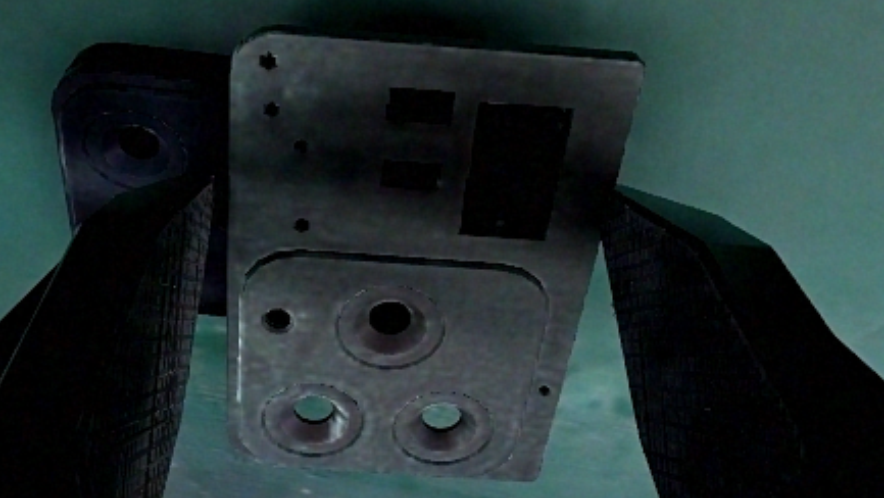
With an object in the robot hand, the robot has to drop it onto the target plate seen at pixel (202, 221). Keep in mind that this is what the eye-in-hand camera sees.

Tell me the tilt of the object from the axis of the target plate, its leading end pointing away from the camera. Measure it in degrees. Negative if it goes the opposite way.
+10
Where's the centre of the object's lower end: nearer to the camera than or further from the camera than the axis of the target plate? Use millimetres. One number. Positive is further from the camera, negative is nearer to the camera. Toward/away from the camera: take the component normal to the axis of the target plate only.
-5.8
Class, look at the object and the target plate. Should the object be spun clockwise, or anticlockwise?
clockwise
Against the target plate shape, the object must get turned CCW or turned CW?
CW
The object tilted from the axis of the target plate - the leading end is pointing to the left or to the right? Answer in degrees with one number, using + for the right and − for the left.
-1
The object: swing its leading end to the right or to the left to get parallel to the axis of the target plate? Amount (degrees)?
Right, 1°
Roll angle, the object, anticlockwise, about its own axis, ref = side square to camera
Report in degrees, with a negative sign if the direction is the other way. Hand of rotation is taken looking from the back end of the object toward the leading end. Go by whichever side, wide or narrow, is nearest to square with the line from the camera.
-9
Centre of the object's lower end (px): (406, 280)
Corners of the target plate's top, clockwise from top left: (41, 76), (357, 114), (328, 335), (78, 306)
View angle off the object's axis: 39°
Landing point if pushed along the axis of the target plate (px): (406, 225)
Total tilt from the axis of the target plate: 10°
